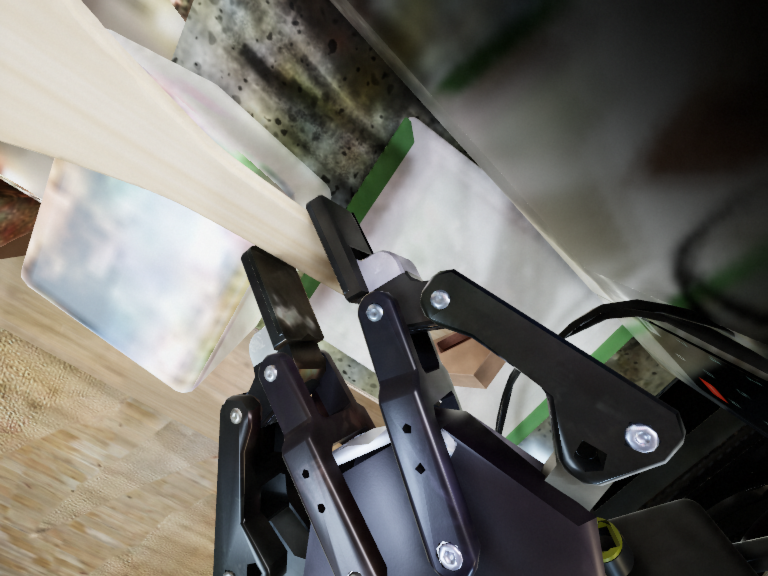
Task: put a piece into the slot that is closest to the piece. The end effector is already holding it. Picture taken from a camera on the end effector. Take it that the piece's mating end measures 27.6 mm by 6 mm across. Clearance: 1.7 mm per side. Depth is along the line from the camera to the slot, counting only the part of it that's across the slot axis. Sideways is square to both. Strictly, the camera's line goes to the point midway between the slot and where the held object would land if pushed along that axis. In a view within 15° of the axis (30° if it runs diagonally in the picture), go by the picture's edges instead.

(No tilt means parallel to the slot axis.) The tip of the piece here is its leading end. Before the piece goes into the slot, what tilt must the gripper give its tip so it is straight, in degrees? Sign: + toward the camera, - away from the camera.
+12°
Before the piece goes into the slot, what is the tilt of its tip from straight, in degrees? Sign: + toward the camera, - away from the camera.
-12°
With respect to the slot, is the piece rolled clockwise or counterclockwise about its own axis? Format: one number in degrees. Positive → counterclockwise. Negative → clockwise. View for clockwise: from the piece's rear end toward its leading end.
-5
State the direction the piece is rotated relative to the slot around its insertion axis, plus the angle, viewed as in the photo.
clockwise, 5°
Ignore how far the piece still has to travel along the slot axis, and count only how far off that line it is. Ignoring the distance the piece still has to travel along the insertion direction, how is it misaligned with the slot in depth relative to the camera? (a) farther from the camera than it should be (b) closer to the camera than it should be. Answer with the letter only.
a
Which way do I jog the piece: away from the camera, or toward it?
toward
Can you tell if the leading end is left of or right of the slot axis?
left
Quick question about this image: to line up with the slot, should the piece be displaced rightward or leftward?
It should be displaced rightward.
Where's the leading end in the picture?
(444, 331)
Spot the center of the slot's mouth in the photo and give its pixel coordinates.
(457, 338)
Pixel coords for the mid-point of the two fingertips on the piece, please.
(296, 231)
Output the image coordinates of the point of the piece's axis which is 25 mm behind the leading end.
(430, 322)
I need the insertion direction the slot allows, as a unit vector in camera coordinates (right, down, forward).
[0.52, 0.54, 0.66]
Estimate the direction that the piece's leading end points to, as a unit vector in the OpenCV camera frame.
[0.51, 0.34, 0.79]
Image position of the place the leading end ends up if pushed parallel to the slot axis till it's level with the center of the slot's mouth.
(450, 337)
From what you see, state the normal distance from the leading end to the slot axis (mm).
6.0
